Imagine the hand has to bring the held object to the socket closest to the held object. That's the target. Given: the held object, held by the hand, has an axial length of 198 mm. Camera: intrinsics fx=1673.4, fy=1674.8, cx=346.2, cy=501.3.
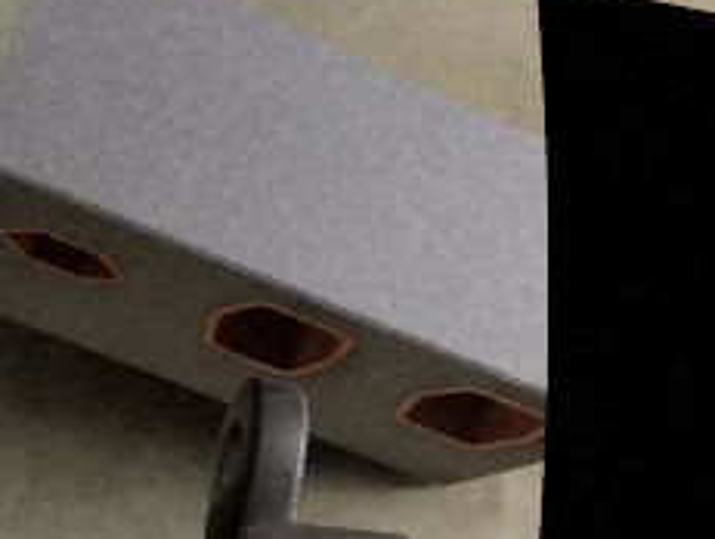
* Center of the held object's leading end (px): (266, 383)
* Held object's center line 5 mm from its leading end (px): (262, 426)
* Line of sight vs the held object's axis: 70.0°
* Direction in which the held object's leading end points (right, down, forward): [0.08, -0.96, 0.28]
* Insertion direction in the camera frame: [0.31, -0.94, 0.17]
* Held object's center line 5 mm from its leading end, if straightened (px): (252, 425)
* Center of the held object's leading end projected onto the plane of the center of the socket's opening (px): (286, 324)
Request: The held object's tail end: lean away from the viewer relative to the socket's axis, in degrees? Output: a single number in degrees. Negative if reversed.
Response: -7.5
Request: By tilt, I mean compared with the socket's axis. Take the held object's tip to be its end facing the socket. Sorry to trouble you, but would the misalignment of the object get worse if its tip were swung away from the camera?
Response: Yes
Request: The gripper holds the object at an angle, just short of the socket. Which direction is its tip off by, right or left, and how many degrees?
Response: Left, 12.3 degrees
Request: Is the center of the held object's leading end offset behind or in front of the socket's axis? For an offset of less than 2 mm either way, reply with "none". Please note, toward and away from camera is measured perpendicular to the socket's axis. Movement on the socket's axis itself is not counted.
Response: In front
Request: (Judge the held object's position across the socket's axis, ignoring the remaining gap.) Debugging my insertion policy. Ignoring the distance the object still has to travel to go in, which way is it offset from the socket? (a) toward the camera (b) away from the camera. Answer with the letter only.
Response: a
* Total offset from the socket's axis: 8.2 mm
